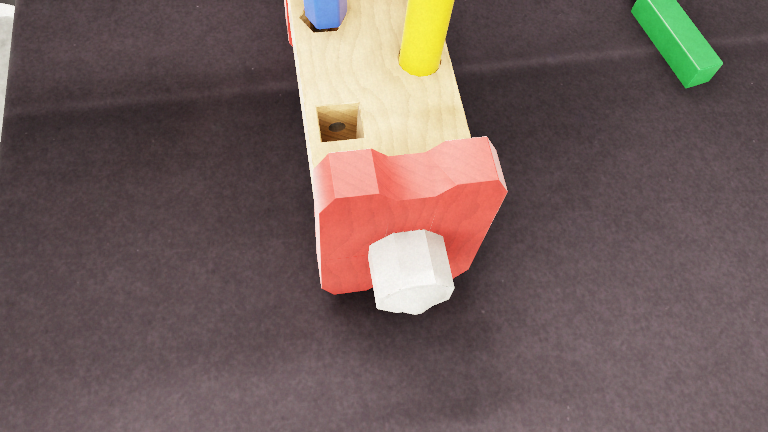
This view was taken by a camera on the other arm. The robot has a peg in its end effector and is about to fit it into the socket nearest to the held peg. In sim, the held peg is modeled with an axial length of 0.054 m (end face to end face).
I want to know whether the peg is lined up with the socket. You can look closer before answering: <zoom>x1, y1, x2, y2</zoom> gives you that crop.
<zoom>280, 0, 380, 100</zoom>
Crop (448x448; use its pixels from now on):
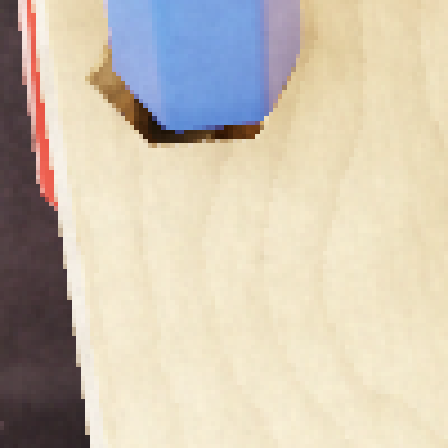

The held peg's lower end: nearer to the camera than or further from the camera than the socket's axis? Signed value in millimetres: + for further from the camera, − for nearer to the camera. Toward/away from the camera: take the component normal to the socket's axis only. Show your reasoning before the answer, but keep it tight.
Leading end at [207, 56], socket at [190, 72]
Gap along the axis ≈ 2.2 mm
Pushed straight in, it lands at [207, 74]
Its miss has a component of 2.1 px nearer to the camera
Scale that way ≈ 8.73 px/mm
Offset = 2.1 / 8.73 = 0.2 mm
Answer: -0.2

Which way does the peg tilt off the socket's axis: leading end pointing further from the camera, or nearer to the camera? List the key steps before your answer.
If it were straight, the peg would be seen about 43° from end-on
It's seen about 32° from end-on
Its rear end leans 43 - 32 = 11° nearer to the camera, so its leading end points further from the camera
Answer: Further

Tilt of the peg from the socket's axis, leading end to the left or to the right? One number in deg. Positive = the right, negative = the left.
2
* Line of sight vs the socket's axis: 43 degrees
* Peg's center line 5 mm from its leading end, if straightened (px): [206, 14]
